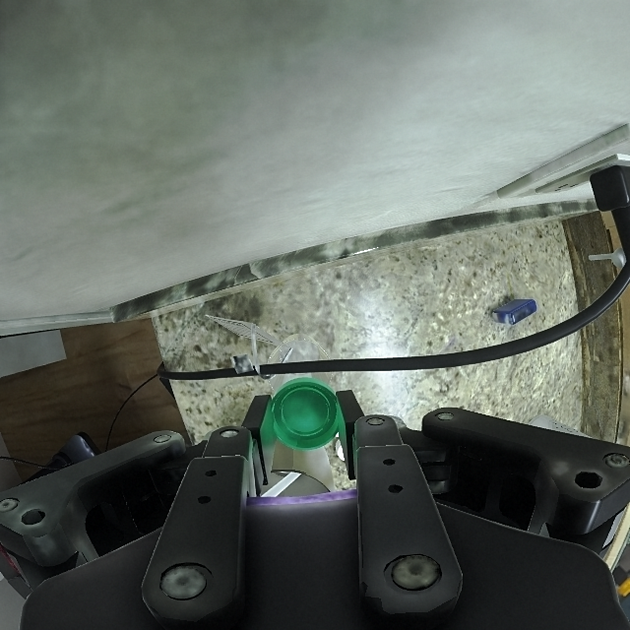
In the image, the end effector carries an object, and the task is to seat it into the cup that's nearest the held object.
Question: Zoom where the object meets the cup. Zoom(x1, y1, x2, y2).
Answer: zoom(190, 230, 430, 470)
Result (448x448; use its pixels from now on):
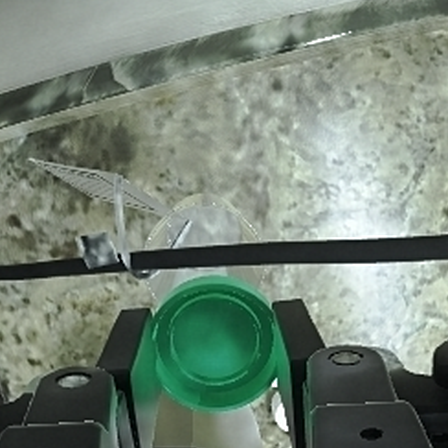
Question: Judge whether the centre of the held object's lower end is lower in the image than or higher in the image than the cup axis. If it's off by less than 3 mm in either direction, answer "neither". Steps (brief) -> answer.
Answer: Leading end at (214, 336), cup at (203, 265)
Gap along the axis ≈ 110.7 mm
Pushed straight in, it lands at (210, 243)
Its miss has a component of 22.0 px up in the image
Scale that way ≈ 2.32 px/mm
Offset = 22.0 / 2.32 = 9.5 mm
Final answer: Higher
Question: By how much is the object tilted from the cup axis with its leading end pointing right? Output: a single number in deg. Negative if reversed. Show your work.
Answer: Leading end at (214, 336)
10 mm back along its center line: (214, 351)
If it were straight, that would be at (215, 353)
The difference has a component of 0.6 px left
At about 4.67 px/mm, that's 0.6 / 4.67 = 0.1 mm
Its tail end leans asin(0.1 / 10) = 1° that way, so its leading end points right
Final answer: 1
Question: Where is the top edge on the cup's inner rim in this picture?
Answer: (203, 206)
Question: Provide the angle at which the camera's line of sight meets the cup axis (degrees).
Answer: 14
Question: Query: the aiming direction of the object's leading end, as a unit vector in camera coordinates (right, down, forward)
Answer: [-0.03, -0.02, 1.00]
